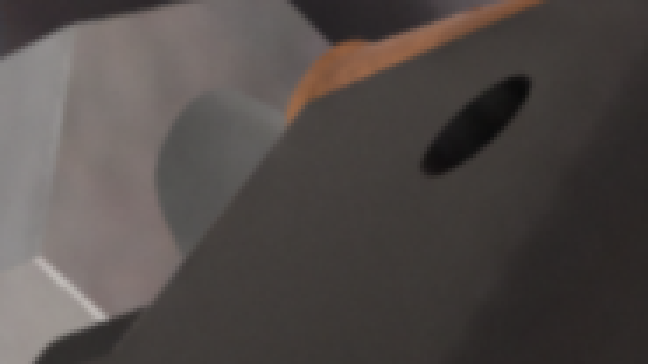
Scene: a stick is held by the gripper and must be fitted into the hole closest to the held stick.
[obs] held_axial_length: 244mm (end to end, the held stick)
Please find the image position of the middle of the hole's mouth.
[246, 192]

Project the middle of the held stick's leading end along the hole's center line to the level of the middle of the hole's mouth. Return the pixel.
[250, 194]

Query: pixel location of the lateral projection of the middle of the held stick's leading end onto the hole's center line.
[365, 145]

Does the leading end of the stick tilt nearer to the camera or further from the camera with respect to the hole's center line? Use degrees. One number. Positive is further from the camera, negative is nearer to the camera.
+7

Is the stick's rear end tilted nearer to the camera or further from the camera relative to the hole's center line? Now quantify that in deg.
Nearer, 7°

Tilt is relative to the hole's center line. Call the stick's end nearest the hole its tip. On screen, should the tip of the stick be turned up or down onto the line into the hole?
down

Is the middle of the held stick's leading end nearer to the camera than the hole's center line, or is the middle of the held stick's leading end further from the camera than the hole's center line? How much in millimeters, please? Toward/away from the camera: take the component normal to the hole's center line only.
Further, 0.2 mm

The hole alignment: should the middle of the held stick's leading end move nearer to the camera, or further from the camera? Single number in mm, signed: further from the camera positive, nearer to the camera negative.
-0.2

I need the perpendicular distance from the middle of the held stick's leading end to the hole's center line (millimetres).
0.4 mm
